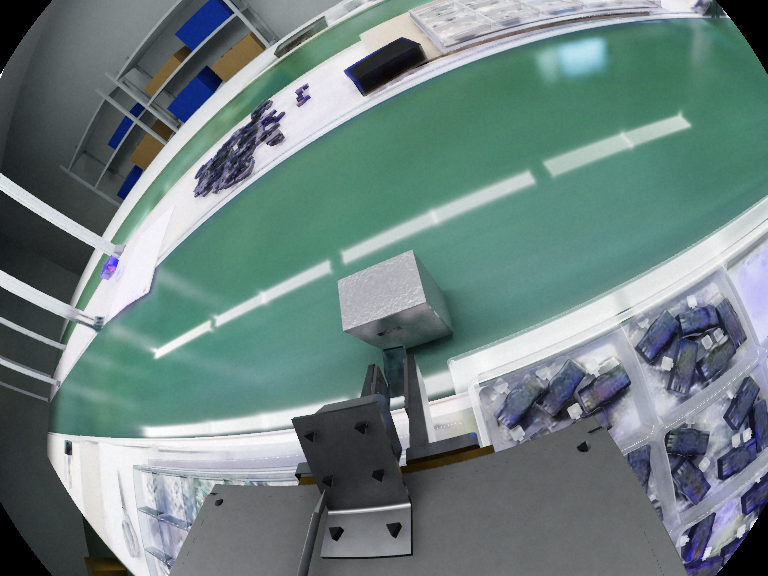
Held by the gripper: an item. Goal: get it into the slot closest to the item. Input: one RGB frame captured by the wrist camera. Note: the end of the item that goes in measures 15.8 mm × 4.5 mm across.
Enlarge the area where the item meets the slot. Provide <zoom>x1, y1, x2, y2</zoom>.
<zoom>340, 320, 450, 430</zoom>
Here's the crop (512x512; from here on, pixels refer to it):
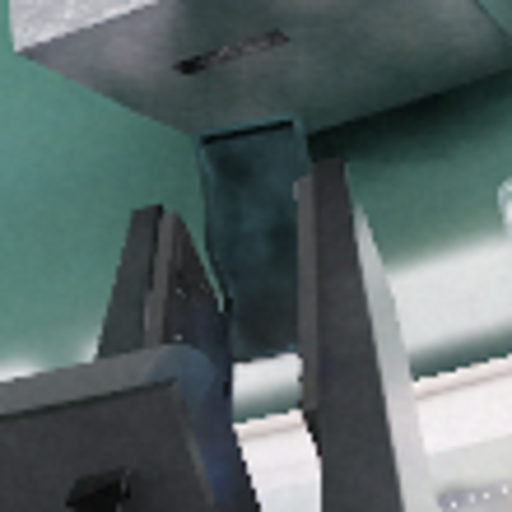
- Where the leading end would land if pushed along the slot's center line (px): (233, 57)
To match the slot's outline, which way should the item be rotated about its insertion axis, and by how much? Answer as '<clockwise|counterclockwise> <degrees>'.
counterclockwise 22
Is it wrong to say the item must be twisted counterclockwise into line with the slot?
No
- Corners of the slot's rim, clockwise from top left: (168, 65), (277, 29), (292, 40), (186, 75)
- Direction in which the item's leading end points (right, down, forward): [-0.17, -0.85, 0.50]
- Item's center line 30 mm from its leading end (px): (287, 335)
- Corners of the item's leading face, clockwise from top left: (190, 131), (299, 110), (299, 120), (193, 141)
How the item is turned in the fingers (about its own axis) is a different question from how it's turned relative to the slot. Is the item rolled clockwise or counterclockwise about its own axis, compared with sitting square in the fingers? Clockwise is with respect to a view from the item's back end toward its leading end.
Clockwise
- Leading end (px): (246, 126)
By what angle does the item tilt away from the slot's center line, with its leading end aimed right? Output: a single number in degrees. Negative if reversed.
-1
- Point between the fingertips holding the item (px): (265, 262)
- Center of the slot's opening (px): (230, 53)
